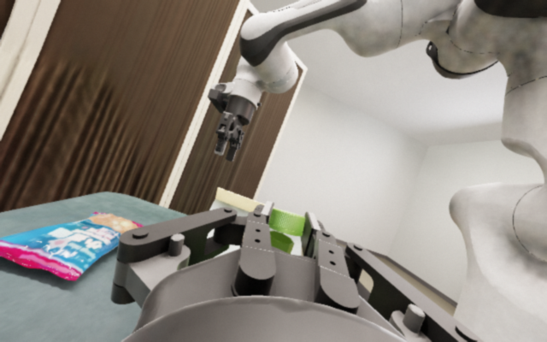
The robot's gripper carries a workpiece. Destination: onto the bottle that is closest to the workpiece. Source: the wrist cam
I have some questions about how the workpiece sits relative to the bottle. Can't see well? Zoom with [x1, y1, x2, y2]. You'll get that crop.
[230, 180, 330, 280]
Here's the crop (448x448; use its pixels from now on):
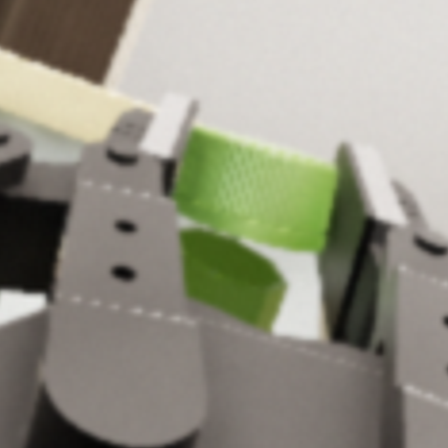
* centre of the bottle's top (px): (229, 256)
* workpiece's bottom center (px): (245, 226)
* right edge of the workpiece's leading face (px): (322, 249)
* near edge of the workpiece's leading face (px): (239, 238)
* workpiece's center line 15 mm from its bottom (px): (264, 148)
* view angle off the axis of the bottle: 72 degrees
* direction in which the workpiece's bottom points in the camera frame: [-0.26, 0.95, -0.17]
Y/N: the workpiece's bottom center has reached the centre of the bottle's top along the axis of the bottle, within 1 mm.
no
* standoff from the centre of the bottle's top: 7.1 mm
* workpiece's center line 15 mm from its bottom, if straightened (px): (273, 153)
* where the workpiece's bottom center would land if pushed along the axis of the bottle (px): (232, 261)
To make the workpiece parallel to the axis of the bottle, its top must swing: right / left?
right
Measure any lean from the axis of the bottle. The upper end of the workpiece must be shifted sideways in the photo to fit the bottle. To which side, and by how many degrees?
Right, 8°
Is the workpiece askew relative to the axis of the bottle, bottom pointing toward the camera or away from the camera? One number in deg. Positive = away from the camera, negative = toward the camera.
-8
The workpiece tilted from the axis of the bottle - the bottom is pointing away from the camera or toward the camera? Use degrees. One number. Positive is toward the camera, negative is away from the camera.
8
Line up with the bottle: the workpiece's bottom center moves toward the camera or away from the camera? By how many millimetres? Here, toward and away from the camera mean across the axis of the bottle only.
away, 1.7 mm
